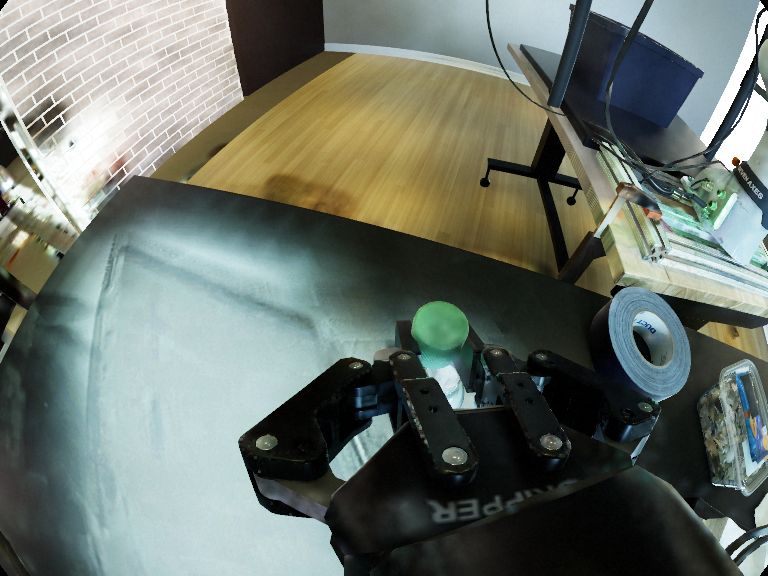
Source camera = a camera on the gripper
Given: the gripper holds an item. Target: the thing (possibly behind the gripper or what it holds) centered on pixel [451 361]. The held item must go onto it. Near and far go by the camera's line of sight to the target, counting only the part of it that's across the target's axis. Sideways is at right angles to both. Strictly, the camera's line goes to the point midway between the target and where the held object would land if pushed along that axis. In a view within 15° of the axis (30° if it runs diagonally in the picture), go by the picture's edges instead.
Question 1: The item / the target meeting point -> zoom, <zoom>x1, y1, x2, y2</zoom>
<zoom>360, 280, 500, 420</zoom>
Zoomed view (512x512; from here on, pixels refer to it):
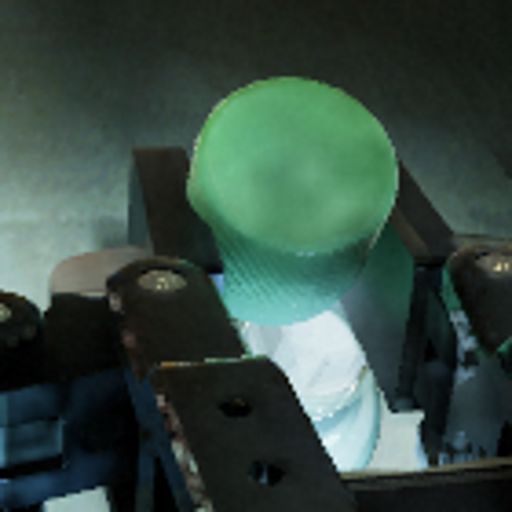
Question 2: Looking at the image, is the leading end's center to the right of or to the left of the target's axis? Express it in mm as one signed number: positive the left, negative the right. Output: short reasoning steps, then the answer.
Leading end at (270, 242), target at (334, 298)
Gap along the axis ≈ 21.7 mm
Pushed straight on, it lands at (247, 297)
Its miss has a component of 77.7 px to the left
Scale that way ≈ 6.5 px/mm
Offset = 77.7 / 6.5 = 12.0 mm
So: +12.0
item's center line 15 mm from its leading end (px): (288, 190)
